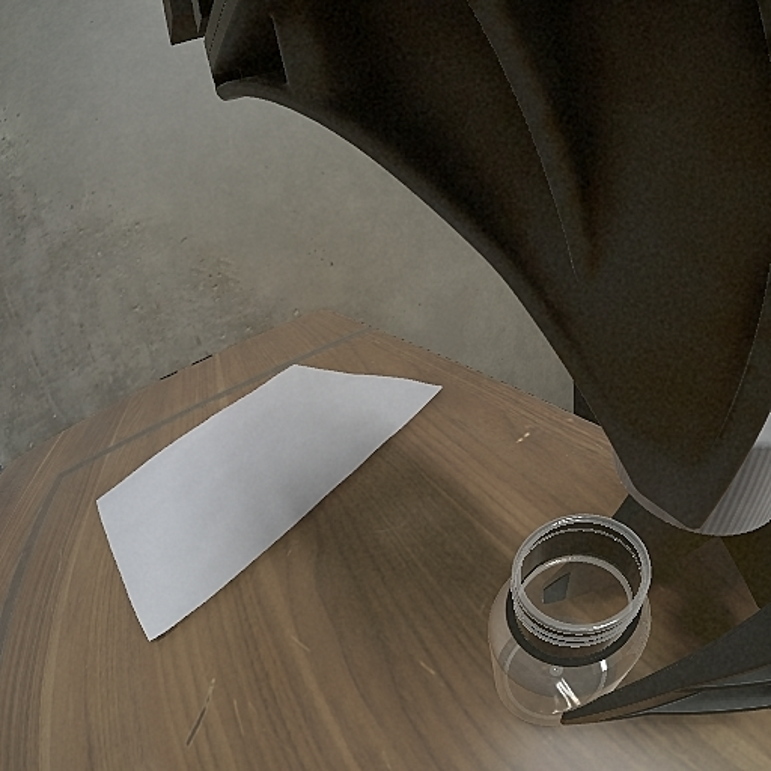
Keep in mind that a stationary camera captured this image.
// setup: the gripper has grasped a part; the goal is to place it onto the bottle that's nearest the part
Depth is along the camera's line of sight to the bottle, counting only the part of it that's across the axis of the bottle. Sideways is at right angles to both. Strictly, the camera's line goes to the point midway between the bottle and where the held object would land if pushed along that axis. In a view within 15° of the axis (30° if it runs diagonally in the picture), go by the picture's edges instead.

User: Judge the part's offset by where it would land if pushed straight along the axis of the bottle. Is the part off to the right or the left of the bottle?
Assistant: It's off to the right.
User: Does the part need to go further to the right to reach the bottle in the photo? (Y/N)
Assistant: N
